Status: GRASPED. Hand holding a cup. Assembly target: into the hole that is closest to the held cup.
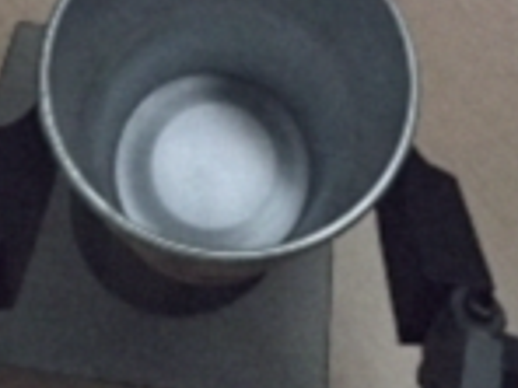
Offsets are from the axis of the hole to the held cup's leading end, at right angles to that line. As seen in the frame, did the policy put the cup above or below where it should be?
Above

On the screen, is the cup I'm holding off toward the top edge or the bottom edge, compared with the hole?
top

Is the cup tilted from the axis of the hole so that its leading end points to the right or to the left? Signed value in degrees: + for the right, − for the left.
0

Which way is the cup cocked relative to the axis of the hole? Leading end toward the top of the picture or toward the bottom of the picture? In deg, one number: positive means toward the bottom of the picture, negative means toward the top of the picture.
0
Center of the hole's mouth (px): (182, 191)
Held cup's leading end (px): (213, 165)
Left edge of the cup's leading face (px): (104, 163)
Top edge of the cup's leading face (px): (214, 65)
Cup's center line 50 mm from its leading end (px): (222, 112)
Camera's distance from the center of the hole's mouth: 22.0 cm
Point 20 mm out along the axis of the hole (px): (182, 176)
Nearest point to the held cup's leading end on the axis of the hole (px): (182, 182)
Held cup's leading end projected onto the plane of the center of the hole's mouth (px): (211, 175)
